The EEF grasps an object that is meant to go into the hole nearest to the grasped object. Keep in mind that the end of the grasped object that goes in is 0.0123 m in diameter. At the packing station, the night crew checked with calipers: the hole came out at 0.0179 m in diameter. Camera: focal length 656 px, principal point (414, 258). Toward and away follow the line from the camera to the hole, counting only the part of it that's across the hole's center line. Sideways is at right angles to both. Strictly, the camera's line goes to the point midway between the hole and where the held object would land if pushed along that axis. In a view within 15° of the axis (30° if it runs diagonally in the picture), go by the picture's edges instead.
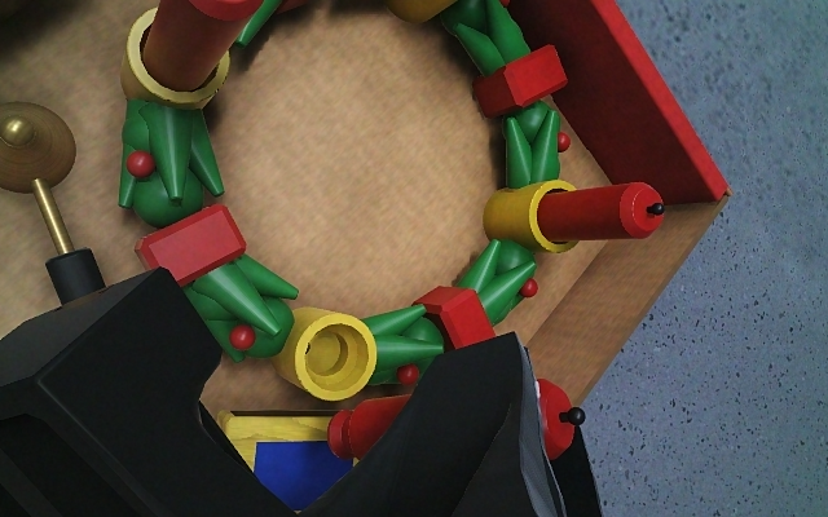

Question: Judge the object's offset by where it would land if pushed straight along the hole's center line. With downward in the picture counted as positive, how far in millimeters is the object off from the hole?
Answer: +17 mm

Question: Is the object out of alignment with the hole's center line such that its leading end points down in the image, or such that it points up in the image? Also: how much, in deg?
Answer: down, 24°

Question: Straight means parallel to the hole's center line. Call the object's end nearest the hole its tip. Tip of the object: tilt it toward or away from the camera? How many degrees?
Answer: Away, 16°

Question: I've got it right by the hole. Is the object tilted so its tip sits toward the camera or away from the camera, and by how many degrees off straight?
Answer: Tip toward the camera, 16°

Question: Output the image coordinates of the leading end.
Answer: (342, 434)

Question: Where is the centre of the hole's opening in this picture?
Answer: (337, 357)

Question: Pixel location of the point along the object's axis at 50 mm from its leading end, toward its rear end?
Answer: (513, 421)

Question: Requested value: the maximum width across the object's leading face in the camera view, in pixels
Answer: 49 px

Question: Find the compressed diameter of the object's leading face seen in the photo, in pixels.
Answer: 34 px

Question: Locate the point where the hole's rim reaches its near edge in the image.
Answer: (309, 342)

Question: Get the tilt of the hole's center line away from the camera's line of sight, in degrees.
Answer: 22°

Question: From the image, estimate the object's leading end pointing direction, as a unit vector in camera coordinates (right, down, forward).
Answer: [-0.78, 0.22, 0.59]

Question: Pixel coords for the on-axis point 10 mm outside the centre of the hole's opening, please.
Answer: (351, 362)

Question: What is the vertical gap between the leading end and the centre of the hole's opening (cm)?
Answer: 1.4 cm

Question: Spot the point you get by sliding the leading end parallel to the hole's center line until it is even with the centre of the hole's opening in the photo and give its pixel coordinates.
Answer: (323, 422)

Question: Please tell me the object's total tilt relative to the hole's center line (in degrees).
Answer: 28°
